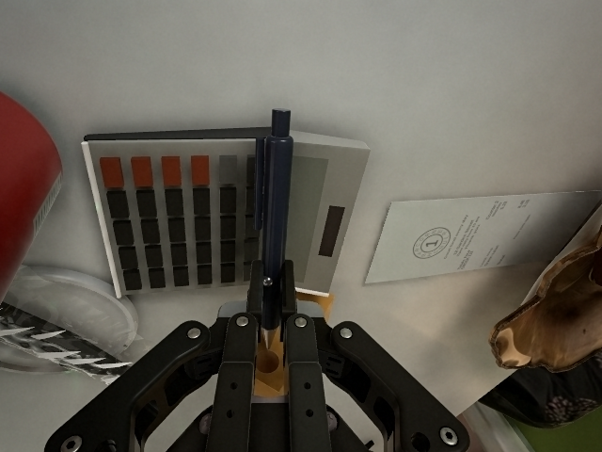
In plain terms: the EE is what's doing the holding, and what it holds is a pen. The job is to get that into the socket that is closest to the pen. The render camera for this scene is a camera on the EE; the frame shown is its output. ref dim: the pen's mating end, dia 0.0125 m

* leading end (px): (268, 348)
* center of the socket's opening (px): (266, 361)
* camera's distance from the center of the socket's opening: 21.5 cm
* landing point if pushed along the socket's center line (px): (268, 349)
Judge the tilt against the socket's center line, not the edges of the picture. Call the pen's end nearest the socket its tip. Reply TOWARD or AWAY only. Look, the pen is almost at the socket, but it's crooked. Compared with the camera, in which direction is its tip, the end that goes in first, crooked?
TOWARD
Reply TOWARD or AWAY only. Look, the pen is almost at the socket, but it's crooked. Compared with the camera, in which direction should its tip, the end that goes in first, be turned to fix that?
AWAY
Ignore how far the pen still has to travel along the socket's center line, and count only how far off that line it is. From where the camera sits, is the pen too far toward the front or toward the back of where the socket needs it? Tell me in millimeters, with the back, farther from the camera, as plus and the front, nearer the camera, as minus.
+7.9 mm
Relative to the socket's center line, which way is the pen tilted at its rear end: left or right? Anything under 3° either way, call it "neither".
neither
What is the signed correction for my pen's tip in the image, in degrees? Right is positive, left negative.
-2°
